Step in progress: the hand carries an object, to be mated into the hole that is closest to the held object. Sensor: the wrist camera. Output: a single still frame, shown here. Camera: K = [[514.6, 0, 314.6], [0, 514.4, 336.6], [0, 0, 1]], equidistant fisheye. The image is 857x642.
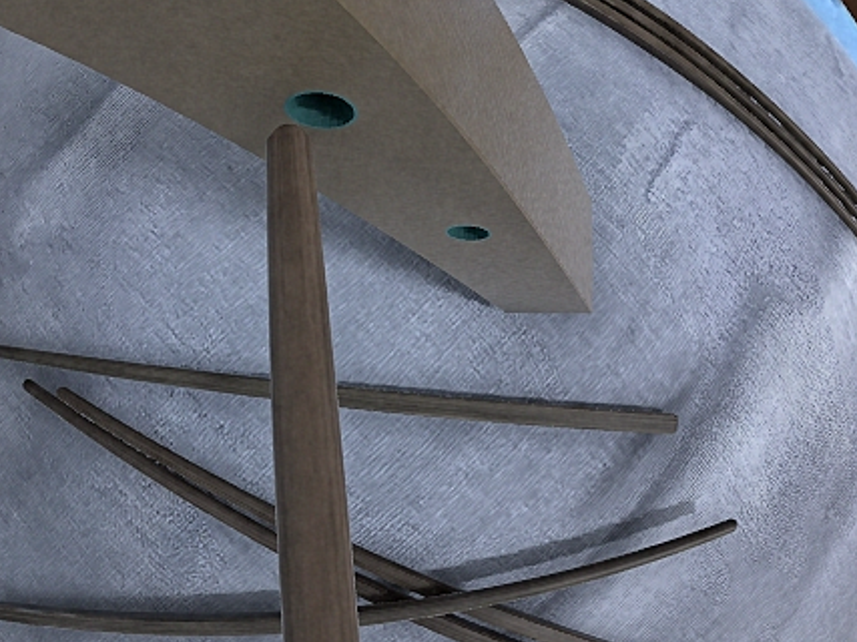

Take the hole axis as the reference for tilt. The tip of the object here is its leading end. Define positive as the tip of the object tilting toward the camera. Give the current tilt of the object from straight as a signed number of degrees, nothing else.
-21
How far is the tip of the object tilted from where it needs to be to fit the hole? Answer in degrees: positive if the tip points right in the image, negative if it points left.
-8°
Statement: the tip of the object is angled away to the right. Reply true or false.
false
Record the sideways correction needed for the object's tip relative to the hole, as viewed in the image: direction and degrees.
Right, 8°
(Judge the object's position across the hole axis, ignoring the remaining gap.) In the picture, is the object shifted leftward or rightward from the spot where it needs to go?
It's shifted leftward.
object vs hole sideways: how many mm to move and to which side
3.0 mm, right
